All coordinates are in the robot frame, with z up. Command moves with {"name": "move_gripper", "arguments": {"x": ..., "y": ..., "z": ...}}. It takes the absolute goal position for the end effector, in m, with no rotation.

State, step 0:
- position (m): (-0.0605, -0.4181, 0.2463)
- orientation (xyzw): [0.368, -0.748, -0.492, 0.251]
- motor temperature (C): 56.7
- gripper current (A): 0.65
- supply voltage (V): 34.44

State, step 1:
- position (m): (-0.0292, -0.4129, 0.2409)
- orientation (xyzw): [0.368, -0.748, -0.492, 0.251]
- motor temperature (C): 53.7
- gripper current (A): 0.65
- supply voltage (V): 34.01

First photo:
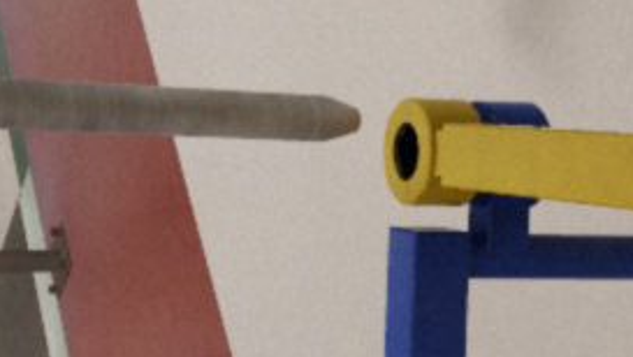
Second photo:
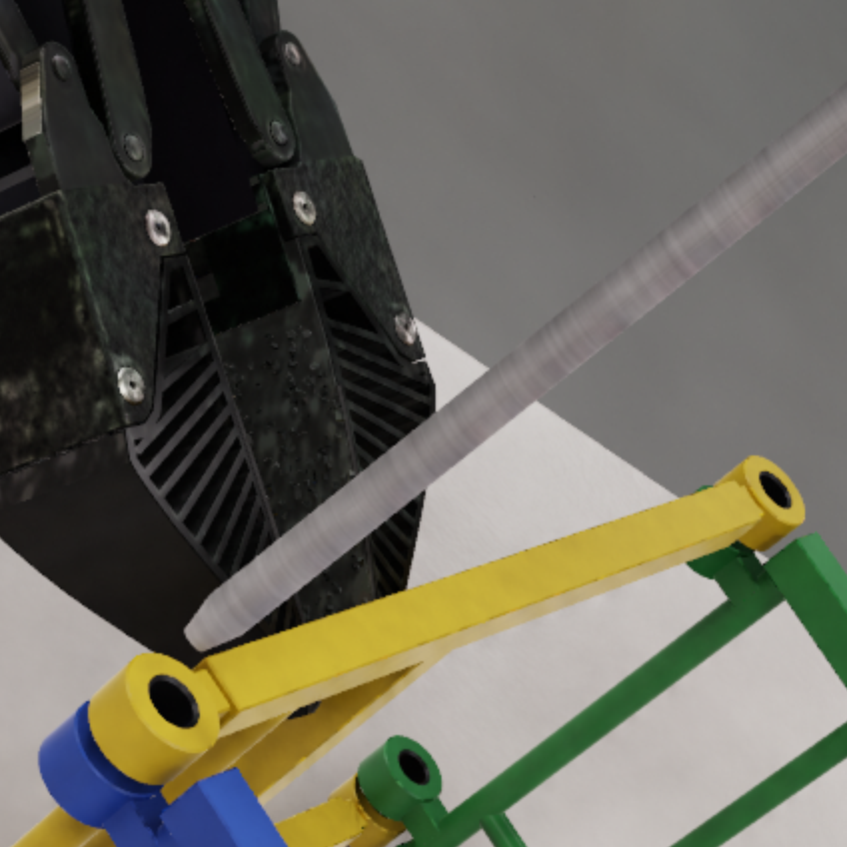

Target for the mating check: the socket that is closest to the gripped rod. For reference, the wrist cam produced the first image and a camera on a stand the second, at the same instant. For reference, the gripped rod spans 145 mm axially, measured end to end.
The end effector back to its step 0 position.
{"name": "move_gripper", "arguments": {"x": -0.0605, "y": -0.4181, "z": 0.2463}}

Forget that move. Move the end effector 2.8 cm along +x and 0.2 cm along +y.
{"name": "move_gripper", "arguments": {"x": -0.0012, "y": -0.4109, "z": 0.2409}}

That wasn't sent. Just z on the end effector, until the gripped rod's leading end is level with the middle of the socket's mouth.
{"name": "move_gripper", "arguments": {"x": -0.0292, "y": -0.4129, "z": 0.2333}}
